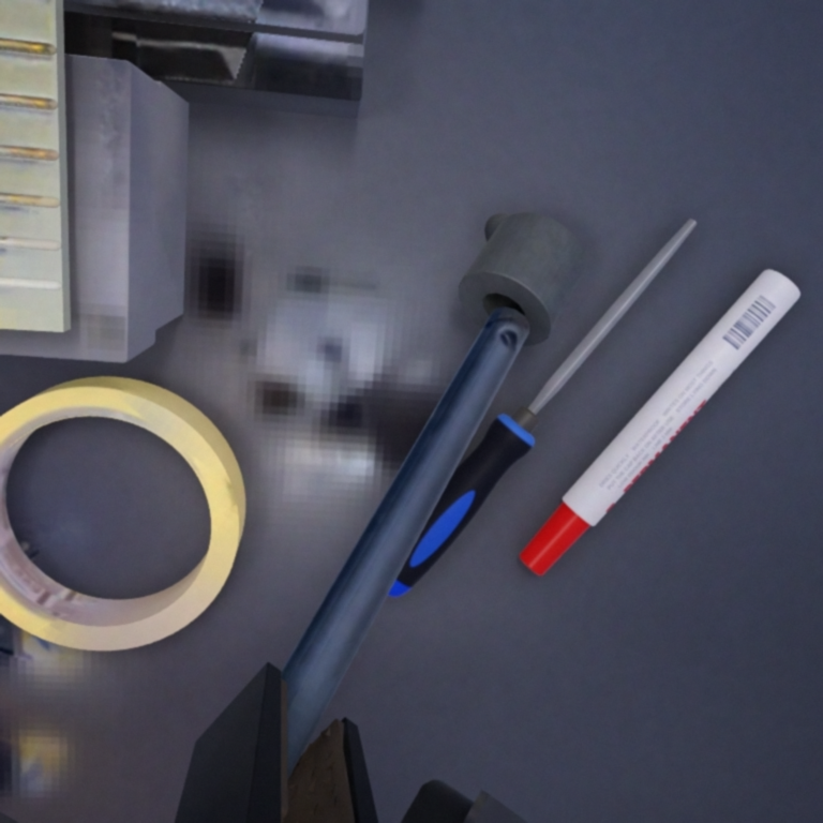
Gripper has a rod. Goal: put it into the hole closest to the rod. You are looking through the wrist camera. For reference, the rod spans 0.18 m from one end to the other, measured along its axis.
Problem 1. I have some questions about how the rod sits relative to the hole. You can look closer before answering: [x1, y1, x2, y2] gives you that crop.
[410, 250, 590, 430]
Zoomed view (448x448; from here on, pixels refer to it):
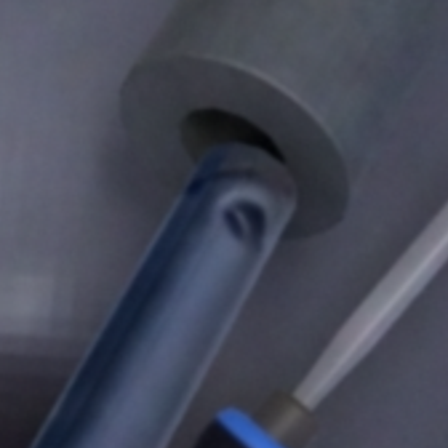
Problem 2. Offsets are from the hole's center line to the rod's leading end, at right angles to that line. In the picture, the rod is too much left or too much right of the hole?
Too much right
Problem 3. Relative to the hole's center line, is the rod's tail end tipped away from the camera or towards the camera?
Towards
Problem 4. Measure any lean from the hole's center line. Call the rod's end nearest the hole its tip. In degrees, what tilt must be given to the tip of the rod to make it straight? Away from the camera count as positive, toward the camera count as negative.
-7°
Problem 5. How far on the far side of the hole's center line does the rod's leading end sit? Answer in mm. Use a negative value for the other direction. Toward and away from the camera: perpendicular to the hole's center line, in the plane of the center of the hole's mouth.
+2.7
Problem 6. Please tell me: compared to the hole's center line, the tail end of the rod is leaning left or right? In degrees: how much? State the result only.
Right, 2°
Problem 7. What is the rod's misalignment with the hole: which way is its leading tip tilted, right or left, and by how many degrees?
Left, 2 degrees
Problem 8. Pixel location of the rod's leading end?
[247, 182]
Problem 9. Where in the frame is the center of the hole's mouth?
[232, 151]
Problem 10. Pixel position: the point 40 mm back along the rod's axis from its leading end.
[126, 397]
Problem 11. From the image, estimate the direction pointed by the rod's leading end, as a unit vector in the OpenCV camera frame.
[0.44, -0.72, 0.54]
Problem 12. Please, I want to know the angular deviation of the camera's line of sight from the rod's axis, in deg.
49°
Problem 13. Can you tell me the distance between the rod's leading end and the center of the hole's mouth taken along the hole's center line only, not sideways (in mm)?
1.1 mm
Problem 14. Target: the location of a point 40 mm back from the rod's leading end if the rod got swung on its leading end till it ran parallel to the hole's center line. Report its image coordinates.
[106, 410]
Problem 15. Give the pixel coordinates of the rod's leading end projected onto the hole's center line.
[228, 157]
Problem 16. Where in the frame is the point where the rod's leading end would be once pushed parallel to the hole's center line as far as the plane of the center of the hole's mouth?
[251, 177]
